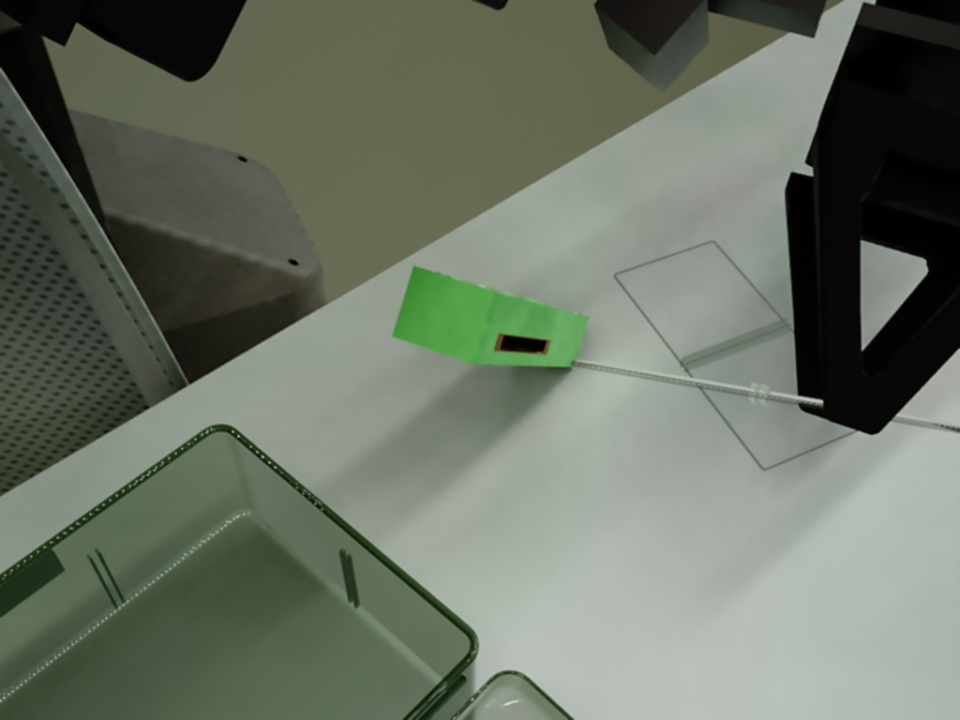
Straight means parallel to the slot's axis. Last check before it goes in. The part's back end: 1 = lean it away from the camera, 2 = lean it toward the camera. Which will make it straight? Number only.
2
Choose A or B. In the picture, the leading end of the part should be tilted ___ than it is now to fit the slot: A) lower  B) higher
B
